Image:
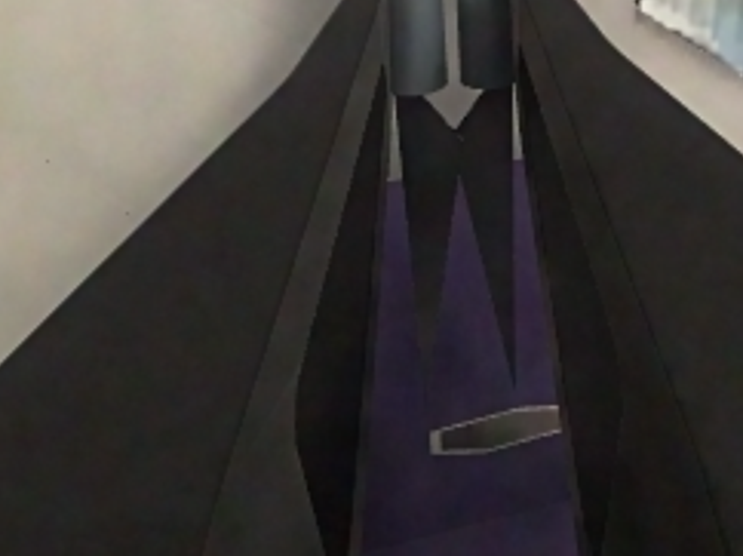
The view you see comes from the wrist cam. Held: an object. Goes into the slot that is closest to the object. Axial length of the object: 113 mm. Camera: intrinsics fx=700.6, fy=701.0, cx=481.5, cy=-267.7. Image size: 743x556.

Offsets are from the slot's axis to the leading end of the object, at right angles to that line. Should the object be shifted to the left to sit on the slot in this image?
No

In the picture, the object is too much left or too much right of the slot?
Too much left

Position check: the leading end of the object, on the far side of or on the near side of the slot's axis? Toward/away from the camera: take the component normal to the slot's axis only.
far side

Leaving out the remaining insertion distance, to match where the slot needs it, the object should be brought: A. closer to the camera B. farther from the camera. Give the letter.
A

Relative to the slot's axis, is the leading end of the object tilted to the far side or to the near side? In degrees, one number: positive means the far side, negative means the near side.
-16

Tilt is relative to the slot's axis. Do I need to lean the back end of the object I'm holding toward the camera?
Yes.

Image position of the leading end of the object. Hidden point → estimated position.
[470, 397]

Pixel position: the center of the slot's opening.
[502, 429]

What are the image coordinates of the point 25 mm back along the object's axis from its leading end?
[460, 204]

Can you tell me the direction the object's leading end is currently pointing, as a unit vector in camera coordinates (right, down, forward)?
[0.06, 0.98, -0.18]

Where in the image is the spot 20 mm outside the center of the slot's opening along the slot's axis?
[496, 299]

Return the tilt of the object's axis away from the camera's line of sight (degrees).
57

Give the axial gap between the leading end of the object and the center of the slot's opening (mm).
2.6

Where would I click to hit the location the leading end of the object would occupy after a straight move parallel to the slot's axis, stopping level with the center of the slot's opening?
[471, 414]
